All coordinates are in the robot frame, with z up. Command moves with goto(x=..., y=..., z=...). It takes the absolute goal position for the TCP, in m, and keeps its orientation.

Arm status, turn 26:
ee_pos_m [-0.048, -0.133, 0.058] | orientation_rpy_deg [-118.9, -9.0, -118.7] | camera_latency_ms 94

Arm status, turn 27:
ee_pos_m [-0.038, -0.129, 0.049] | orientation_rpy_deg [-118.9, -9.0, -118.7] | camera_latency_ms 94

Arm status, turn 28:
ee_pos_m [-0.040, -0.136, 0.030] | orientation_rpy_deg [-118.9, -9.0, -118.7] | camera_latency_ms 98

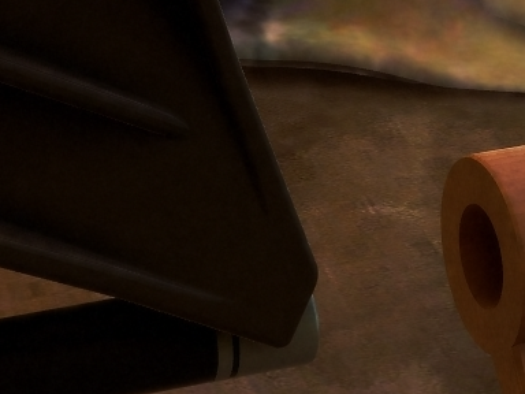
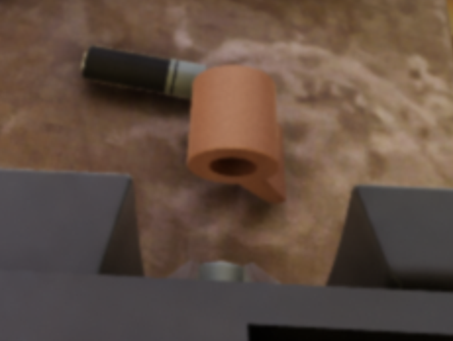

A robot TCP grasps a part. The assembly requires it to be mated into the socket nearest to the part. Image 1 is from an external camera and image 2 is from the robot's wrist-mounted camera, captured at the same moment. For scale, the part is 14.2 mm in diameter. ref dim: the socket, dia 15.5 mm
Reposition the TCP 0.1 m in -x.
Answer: goto(x=-0.140, y=-0.136, z=0.030)

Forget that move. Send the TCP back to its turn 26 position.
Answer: goto(x=-0.048, y=-0.133, z=0.058)
